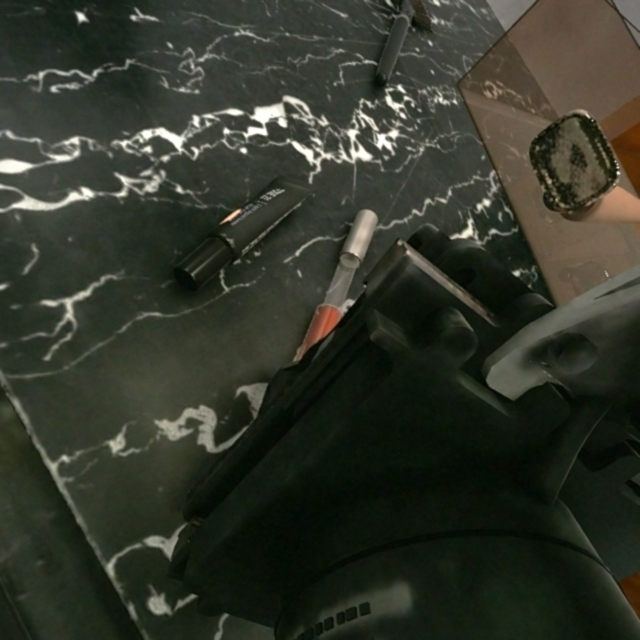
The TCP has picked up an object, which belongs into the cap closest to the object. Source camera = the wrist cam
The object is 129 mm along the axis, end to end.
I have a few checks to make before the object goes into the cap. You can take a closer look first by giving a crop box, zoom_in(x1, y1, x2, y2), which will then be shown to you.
zoom_in(300, 230, 400, 330)
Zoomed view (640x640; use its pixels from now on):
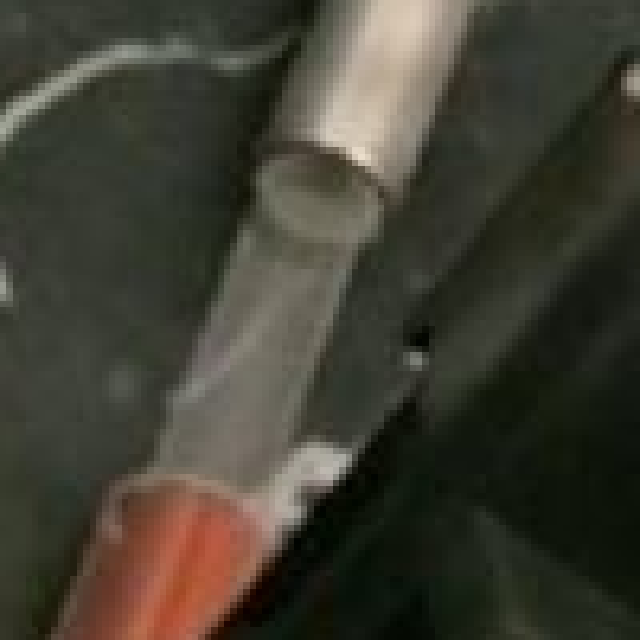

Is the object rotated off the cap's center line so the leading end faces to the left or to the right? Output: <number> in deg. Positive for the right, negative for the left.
-1.4

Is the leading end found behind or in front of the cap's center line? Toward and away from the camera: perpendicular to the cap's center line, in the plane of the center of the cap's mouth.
behind

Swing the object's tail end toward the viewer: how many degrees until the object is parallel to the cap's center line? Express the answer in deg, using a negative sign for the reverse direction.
-2.6

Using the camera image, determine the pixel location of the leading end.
(302, 230)

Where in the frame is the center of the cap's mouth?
(318, 197)

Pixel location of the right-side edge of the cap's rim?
(379, 221)

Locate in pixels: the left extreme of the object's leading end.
(249, 209)

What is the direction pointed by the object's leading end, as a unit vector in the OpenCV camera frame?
[0.30, -0.77, 0.57]

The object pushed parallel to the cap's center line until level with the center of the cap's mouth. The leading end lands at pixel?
(309, 213)

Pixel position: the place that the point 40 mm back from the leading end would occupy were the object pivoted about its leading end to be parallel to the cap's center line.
(163, 567)

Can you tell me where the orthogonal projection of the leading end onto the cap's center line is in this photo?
(311, 214)

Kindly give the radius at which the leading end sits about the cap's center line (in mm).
2.5 mm
